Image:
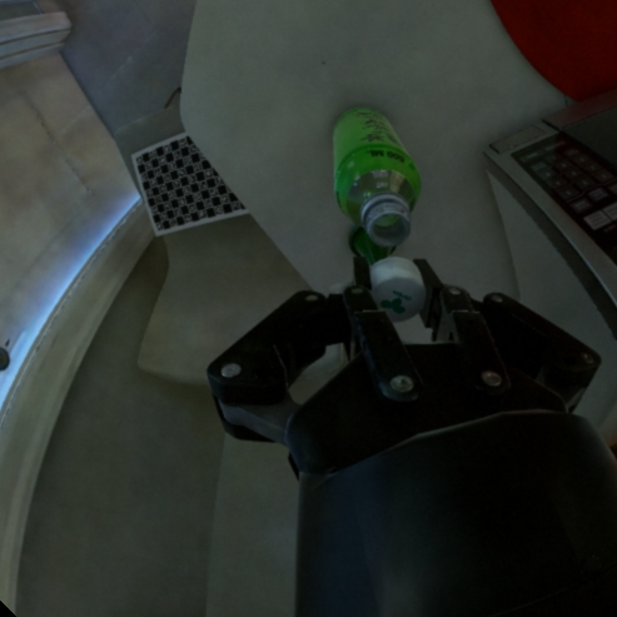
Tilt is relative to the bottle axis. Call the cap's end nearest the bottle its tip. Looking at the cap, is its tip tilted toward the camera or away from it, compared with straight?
away
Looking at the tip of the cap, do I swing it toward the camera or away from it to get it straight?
Toward
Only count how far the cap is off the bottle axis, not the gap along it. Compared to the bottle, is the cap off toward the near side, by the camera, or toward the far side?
Toward the far side, 5.4 mm.
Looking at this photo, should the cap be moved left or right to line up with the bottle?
It should be moved right.
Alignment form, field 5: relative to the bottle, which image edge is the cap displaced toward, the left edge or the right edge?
Left edge
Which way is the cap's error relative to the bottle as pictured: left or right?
Left
